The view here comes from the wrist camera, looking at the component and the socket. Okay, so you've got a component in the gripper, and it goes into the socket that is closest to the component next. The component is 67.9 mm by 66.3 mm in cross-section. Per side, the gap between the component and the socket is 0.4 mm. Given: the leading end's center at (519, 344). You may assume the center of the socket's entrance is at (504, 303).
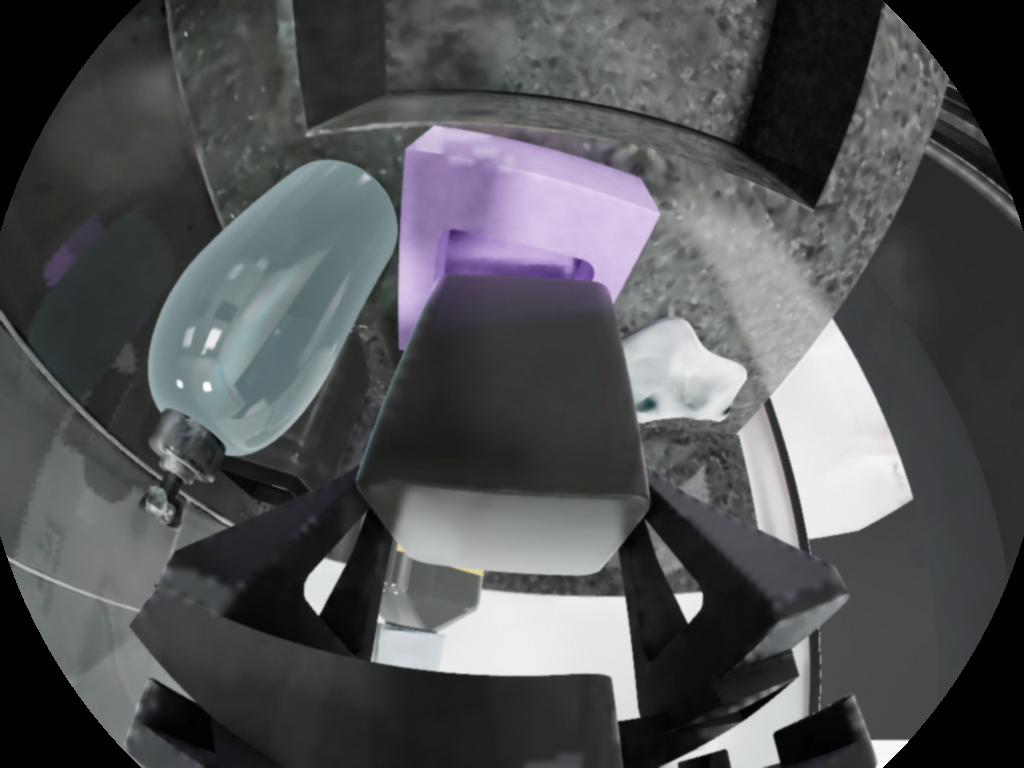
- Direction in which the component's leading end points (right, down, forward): [0.07, -0.72, 0.69]
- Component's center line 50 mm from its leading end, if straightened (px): (508, 450)

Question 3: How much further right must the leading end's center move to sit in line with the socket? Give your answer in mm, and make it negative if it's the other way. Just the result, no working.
-9

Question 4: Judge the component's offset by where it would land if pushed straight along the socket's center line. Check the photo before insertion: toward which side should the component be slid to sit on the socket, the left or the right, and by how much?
The left, 9 mm
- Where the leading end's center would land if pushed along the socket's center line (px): (523, 306)

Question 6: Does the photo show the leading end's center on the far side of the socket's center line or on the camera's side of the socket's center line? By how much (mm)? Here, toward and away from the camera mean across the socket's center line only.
0 mm

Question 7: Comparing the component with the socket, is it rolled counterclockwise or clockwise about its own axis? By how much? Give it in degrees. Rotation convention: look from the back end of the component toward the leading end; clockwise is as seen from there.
Counterclockwise, 13°
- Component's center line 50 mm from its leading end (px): (510, 442)

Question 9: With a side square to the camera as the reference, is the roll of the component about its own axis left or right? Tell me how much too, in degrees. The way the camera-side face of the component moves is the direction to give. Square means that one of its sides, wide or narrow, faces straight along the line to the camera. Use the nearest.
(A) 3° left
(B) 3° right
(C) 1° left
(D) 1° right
A

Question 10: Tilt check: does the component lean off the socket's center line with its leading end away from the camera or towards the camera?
Away

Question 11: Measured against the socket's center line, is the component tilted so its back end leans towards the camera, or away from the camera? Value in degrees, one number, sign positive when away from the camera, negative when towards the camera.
-6
